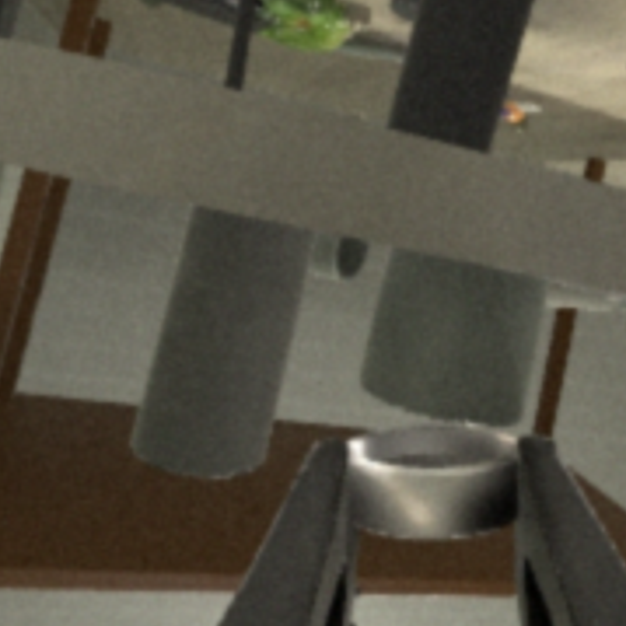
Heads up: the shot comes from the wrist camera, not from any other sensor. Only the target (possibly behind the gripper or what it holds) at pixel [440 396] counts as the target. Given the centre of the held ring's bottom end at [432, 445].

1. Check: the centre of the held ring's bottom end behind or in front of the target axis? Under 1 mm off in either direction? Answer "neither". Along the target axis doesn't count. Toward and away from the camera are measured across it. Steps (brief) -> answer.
Leading end at [432, 445], target at [440, 396]
Gap along the axis ≈ 5.1 mm
Pushed straight on, it lands at [440, 409]
Its miss has a component of 12.6 px toward the viewer
Scale that way ≈ 1.7 px/mm
Offset = 12.6 / 1.7 = 7.4 mm
So: in front
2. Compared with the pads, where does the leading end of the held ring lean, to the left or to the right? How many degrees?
0°
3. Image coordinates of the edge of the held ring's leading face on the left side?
[342, 445]
